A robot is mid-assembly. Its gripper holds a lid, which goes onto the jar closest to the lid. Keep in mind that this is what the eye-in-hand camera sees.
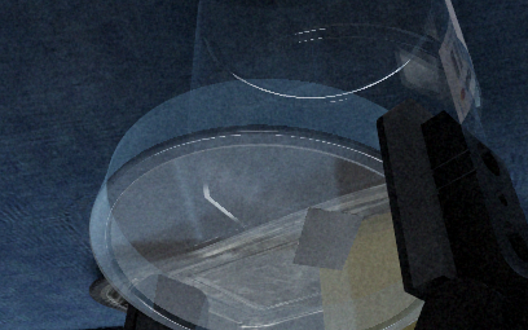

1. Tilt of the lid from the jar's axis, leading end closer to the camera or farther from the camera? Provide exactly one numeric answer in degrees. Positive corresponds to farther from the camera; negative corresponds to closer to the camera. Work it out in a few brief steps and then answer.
If it were straight, the lid would be seen about 61° from end-on
It's seen about 50° from end-on
Its tail end leans 61 - 50 = 11° closer to the camera, so its leading end points farther from the camera
Answer: +11
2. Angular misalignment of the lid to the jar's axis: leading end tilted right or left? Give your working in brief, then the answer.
Leading end at [277, 218]
10 mm back along its center line: [274, 251]
If it were straight, that would be at [278, 255]
The difference has a component of 3.5 px left
At about 4.23 px/mm, that's 3.5 / 4.23 = 0.8 mm
Its tail end leans asin(0.8 / 10) = 5° that way, so its leading end points right
Answer: Right
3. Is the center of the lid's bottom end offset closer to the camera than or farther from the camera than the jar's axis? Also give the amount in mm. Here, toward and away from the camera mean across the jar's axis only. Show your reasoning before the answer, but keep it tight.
Leading end at [277, 218], jar at [338, 176]
Gap along the axis ≈ 14.7 mm
Pushed straight on, it lands at [275, 169]
Its miss has a component of 12.2 px closer to the camera
Scale that way ≈ 2.07 px/mm
Offset = 12.2 / 2.07 = 5.9 mm
Answer: Closer, 5.9 mm
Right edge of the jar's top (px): [478, 165]
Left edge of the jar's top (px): [200, 187]
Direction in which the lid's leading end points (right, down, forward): [0.05, -0.68, 0.73]
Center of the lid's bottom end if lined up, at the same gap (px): [344, 224]
